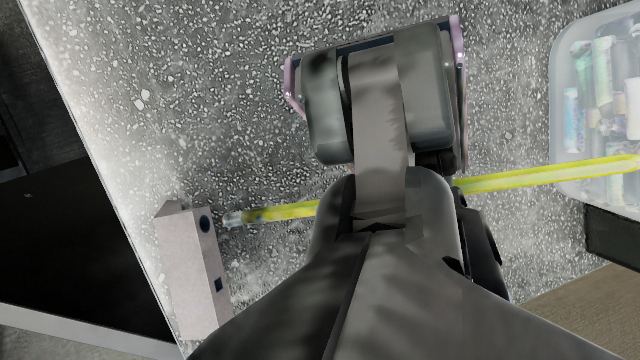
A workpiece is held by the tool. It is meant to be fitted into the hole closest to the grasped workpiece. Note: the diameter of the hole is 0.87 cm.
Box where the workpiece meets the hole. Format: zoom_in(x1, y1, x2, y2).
zoom_in(160, 190, 280, 310)
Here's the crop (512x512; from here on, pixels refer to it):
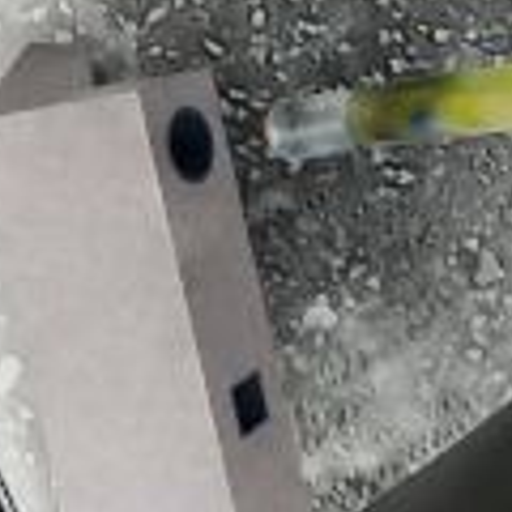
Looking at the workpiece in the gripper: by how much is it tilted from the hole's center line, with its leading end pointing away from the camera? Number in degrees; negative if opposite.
-2
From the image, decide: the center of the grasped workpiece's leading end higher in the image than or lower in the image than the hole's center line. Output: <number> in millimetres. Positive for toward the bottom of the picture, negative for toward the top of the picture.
0
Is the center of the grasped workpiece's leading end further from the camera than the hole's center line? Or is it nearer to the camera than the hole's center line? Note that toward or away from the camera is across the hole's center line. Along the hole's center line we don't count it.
nearer
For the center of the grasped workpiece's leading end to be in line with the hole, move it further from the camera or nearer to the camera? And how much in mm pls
6 mm further
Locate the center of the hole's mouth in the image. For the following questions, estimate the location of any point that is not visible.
(191, 145)
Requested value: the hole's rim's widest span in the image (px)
68
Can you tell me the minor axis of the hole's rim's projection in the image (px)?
41
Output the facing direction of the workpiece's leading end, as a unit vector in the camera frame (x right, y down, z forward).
[-0.95, 0.15, 0.26]
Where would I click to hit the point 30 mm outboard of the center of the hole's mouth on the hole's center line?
(400, 110)
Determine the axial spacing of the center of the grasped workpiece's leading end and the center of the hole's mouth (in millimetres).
16
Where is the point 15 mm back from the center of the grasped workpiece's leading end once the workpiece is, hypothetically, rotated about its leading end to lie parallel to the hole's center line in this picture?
(387, 115)
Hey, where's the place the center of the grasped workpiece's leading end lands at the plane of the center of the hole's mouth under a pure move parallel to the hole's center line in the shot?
(165, 152)
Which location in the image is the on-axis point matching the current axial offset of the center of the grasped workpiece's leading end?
(300, 126)
